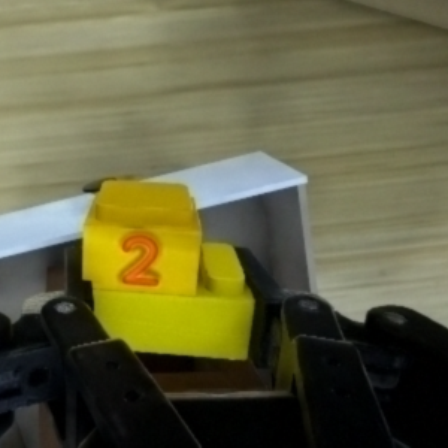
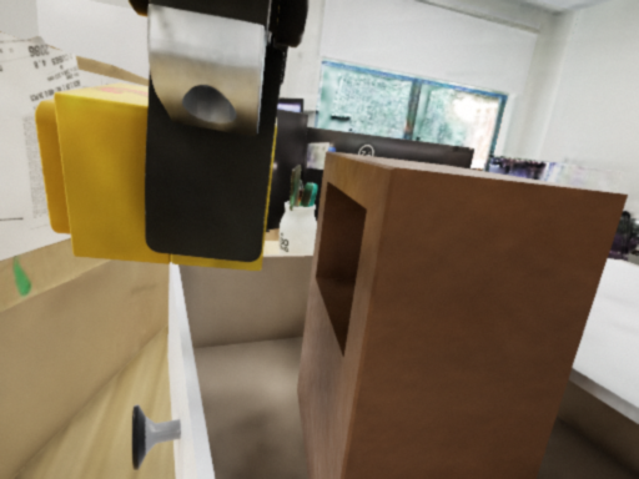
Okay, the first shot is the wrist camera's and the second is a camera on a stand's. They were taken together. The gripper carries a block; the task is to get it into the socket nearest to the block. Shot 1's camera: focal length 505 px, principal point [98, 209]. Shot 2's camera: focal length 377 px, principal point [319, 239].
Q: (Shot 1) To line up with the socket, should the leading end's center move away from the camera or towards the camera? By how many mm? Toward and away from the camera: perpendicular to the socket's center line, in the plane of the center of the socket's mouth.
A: away, 18.6 mm
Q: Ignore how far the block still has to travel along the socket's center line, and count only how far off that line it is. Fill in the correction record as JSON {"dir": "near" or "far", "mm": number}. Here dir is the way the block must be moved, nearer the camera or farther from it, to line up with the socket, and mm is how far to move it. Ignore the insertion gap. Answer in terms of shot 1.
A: {"dir": "far", "mm": 18.6}
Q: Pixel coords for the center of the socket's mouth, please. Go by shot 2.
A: [334, 253]
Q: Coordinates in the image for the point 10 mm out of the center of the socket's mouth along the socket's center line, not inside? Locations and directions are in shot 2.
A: [298, 250]
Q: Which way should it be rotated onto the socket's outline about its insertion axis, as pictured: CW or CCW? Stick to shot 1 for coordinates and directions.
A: CCW
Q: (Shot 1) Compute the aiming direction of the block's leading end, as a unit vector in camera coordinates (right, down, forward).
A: [-0.03, 0.95, 0.31]
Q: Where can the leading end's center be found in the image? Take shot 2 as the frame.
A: [269, 173]
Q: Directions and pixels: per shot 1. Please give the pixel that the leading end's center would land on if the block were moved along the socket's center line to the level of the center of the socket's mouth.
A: [158, 377]
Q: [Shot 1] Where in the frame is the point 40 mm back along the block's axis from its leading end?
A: [171, 204]
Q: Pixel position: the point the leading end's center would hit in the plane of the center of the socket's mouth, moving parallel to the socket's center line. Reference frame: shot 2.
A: [342, 181]
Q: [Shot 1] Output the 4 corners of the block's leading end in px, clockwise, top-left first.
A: [92, 295], [231, 306], [247, 361], [80, 347]
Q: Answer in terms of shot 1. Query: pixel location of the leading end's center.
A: [162, 325]
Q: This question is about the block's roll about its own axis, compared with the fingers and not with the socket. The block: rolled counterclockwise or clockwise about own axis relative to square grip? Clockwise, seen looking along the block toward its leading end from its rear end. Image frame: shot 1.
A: clockwise
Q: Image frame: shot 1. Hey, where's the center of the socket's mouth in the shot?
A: [142, 344]
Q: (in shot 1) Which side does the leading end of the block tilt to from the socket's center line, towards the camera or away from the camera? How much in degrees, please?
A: away, 1°
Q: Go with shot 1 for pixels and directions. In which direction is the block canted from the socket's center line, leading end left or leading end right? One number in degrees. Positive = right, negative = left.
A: 0
